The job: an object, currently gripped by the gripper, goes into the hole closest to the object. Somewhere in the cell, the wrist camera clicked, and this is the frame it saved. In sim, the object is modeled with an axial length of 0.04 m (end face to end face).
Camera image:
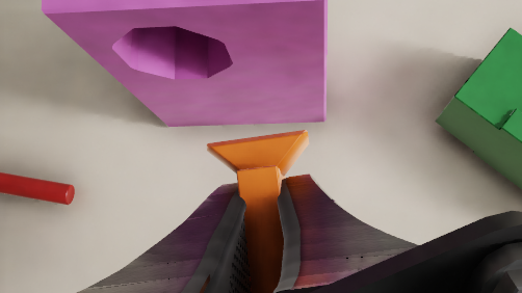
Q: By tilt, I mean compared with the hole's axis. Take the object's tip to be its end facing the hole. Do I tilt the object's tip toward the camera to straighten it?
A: No.
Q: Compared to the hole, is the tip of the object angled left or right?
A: Left.
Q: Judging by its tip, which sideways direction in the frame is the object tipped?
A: Left
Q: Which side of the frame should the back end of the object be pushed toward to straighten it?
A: Left
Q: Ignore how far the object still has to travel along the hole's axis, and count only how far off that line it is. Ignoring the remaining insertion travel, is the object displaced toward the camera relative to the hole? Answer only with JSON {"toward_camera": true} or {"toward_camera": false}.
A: {"toward_camera": true}
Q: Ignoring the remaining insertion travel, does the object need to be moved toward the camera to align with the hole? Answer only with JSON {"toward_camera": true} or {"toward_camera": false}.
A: {"toward_camera": false}
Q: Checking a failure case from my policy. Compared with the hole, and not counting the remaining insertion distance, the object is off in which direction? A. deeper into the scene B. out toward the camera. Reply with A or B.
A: B
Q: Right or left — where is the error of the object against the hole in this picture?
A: Right
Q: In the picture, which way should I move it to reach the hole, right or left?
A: left
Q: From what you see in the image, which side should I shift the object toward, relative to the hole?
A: The left
